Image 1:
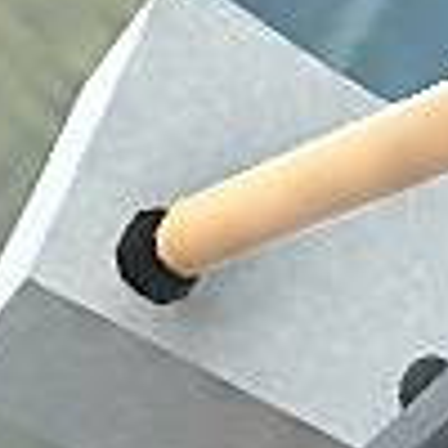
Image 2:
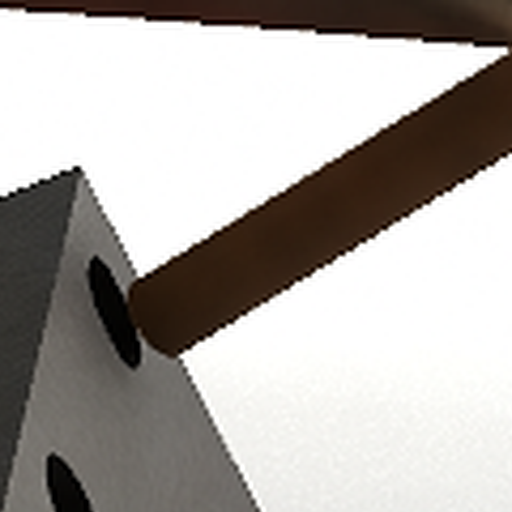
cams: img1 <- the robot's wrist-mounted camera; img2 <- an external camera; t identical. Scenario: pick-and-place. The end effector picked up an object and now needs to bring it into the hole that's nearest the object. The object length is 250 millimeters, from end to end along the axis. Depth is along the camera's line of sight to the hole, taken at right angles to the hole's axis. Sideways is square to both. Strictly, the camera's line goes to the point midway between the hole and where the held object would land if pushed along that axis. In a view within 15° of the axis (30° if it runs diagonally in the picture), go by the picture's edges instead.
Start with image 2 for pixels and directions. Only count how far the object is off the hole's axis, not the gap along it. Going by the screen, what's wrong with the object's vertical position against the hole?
It's low

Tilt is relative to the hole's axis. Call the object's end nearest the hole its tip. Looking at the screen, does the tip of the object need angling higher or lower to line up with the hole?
Higher

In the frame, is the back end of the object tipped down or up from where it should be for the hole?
up

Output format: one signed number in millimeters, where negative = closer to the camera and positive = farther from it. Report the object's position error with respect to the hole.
-0.8

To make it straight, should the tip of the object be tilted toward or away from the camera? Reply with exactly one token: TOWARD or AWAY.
TOWARD

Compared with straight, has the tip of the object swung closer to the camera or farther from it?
farther
